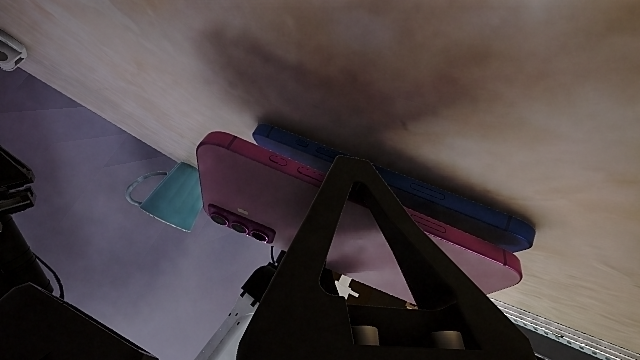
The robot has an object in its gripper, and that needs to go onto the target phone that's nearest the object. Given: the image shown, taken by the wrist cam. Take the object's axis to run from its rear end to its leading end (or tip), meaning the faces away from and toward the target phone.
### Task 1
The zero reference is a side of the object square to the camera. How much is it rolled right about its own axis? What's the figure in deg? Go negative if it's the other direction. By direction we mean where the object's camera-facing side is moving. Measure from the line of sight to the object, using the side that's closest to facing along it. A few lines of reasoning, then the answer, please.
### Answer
Across its leading end, its midline runs from (207, 172) to (475, 283)
Square to the camera, that would run from (211, 189) to (494, 274)
So it's rolled about 11° right
Final answer: +11
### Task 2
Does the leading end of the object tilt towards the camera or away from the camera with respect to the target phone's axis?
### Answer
Away
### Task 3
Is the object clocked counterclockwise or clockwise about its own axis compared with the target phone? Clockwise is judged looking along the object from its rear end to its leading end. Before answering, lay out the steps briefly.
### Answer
Across its leading end, its midline runs from (207, 172) to (475, 283)
Matched to the target phone, that would run from (214, 196) to (500, 269)
So it's rolled about 16° clockwise
Final answer: Clockwise
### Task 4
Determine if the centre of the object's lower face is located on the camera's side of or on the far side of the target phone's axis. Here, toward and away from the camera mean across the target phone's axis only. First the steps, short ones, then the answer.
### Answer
Leading end at (343, 229), target phone at (369, 200)
Gap along the axis ≈ 24.7 mm
Pushed straight on, it lands at (363, 187)
Its miss has a component of 9.6 px towards the camera
Scale that way ≈ 0.53 px/mm
Offset = 9.6 / 0.53 = 18.1 mm
Final answer: Camera's side
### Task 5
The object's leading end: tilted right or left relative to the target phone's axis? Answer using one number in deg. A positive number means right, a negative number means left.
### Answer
-8
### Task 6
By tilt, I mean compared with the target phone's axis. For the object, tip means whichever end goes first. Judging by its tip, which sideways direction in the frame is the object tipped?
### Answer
Left
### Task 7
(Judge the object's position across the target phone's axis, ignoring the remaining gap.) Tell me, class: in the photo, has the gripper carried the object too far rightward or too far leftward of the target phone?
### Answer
It has carried it too far leftward.
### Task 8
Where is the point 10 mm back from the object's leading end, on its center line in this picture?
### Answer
(338, 246)
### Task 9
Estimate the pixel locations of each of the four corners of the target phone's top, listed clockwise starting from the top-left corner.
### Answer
(243, 127), (545, 246), (477, 262), (279, 176)
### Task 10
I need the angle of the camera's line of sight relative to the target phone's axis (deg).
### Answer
74°
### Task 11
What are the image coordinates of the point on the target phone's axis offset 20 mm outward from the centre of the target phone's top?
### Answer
(355, 231)
